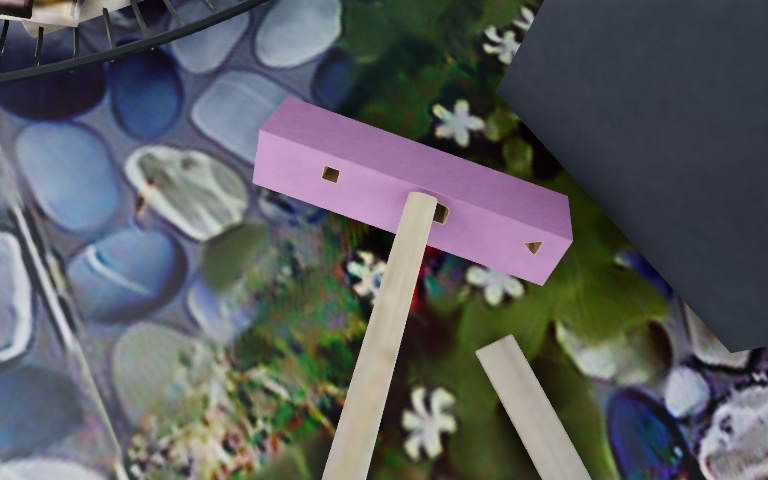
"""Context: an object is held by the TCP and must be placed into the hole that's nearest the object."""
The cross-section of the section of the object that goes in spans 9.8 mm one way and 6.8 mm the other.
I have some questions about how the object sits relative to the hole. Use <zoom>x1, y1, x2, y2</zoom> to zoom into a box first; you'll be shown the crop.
<zoom>350, 140, 510, 300</zoom>
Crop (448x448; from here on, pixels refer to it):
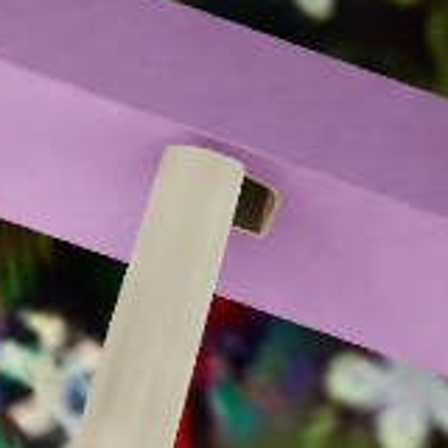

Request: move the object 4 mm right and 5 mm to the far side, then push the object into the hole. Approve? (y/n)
No. Tilt the object's tail end 12 degrees to the near side, pivoting on its leading end. Turn it 6 degrees clockwise, as seen from its tail end. Then make that move, and slide it straight in.

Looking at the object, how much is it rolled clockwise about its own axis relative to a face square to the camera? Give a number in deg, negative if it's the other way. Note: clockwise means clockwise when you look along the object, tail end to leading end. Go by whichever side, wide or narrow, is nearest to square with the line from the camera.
-1

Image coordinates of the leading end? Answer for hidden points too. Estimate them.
(203, 164)

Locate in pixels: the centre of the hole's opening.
(230, 198)

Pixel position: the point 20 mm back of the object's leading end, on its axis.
(168, 292)

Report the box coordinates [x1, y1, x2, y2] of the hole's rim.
[182, 166, 276, 233]

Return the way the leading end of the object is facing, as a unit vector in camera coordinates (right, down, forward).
[0.24, -0.75, 0.62]

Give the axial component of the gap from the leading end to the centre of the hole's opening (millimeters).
2 mm

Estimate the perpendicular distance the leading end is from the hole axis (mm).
7 mm
